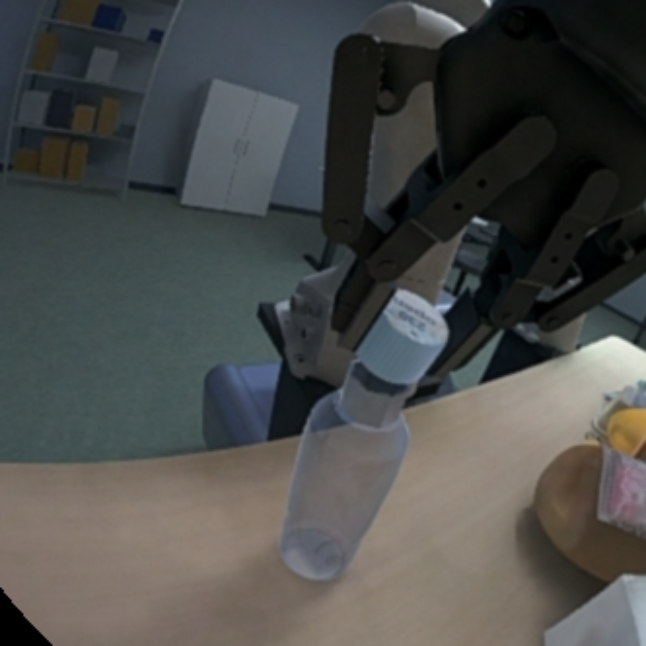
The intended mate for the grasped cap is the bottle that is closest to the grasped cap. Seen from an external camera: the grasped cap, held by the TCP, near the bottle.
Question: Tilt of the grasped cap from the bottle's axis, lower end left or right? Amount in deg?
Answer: Left, 12 degrees

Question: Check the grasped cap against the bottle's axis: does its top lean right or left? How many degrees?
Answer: Right, 12 degrees

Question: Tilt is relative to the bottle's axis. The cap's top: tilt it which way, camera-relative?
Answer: Away from the camera.

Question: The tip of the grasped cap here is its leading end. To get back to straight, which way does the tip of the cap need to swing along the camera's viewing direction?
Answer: Toward the camera

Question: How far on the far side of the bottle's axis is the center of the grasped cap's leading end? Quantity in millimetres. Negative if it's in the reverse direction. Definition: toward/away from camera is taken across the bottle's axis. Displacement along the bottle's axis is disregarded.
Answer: -1
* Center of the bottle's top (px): (379,375)
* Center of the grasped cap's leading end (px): (388,352)
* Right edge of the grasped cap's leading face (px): (422,372)
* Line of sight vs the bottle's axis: 58 degrees
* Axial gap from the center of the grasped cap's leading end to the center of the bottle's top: 13 mm
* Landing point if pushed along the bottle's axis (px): (379,376)
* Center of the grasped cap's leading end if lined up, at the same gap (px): (388,352)
